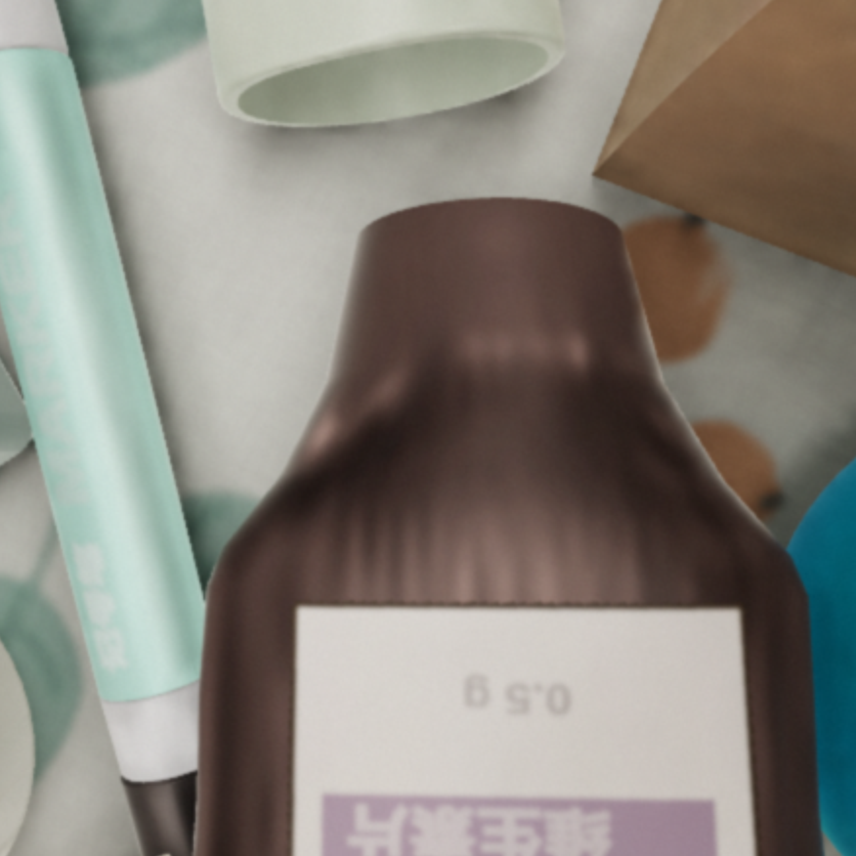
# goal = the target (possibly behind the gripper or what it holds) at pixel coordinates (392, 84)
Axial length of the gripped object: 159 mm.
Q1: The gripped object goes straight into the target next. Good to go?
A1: Not yet. Tilt the gripped object's tail end 8° right and 16° farther from the camera, pivoting on its leading end. Shift the gripped object 8.5 mm left and 5.0 mm closer to the camera. Then push it straight in.
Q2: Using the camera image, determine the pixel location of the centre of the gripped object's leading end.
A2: [488, 248]
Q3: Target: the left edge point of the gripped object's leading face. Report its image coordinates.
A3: [353, 250]
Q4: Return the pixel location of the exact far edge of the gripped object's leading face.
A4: [485, 289]
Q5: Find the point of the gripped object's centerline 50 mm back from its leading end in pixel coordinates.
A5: [488, 677]
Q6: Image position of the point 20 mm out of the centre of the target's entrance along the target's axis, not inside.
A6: [417, 259]
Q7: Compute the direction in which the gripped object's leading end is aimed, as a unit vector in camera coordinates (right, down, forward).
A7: [0.02, -0.98, 0.19]
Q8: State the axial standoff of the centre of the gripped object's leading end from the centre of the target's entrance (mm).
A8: 19.5 mm
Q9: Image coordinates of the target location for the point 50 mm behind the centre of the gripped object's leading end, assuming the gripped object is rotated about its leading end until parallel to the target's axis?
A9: [543, 653]
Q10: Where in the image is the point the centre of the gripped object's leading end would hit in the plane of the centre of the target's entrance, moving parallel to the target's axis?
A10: [466, 82]
